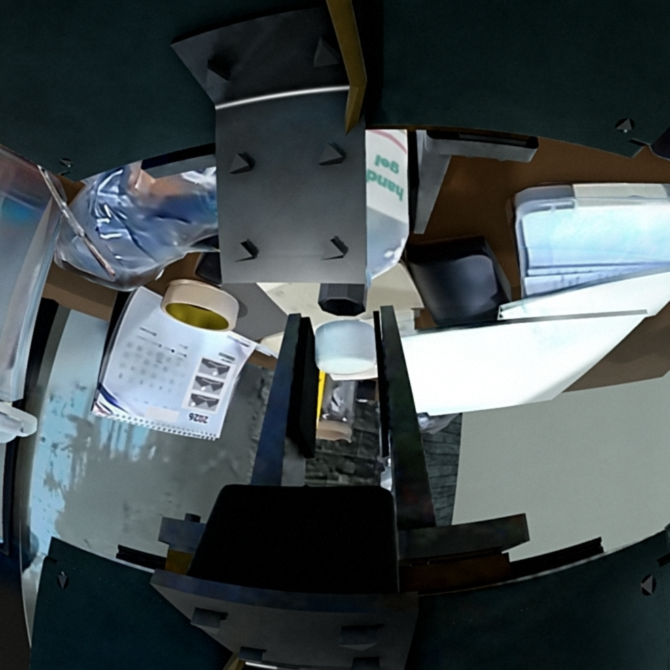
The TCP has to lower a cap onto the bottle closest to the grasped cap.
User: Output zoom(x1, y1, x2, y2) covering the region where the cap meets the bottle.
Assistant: zoom(290, 240, 420, 370)
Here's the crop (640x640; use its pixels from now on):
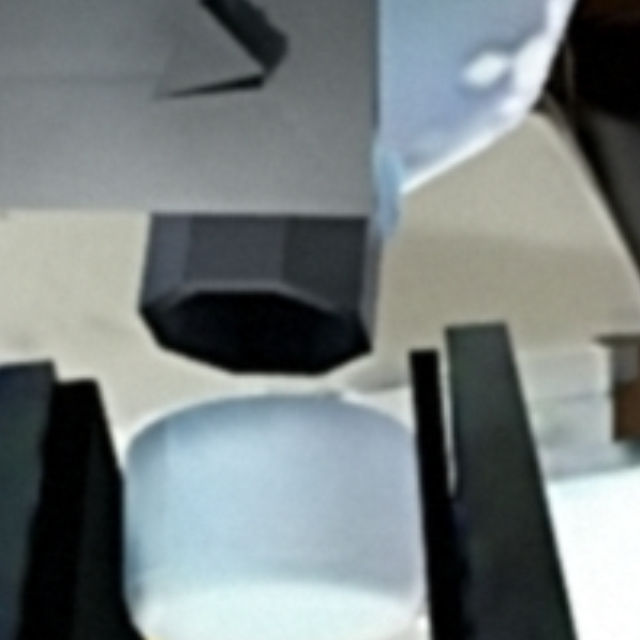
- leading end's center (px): [271, 459]
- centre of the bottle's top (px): [256, 332]
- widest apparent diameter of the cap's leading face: 296 px
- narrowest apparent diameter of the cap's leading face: 121 px
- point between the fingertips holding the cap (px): [267, 470]
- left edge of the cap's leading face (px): [122, 460]
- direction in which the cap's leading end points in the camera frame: [-0.01, -0.92, 0.40]
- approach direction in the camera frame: [0.11, -0.94, 0.33]
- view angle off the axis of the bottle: 66 degrees
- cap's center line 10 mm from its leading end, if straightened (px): [258, 591]
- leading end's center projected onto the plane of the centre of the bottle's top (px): [280, 373]
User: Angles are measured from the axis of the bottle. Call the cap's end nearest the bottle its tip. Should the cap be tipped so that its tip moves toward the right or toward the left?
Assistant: Its tip should move toward the right.
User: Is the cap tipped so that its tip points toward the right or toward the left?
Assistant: Its tip points toward the left.
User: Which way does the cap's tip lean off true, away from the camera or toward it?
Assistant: Away
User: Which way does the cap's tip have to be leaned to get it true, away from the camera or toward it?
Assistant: Toward
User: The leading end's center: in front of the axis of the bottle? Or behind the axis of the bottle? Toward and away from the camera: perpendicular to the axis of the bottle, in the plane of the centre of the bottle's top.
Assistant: behind
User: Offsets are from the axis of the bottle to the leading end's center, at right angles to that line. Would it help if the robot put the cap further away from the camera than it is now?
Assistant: No
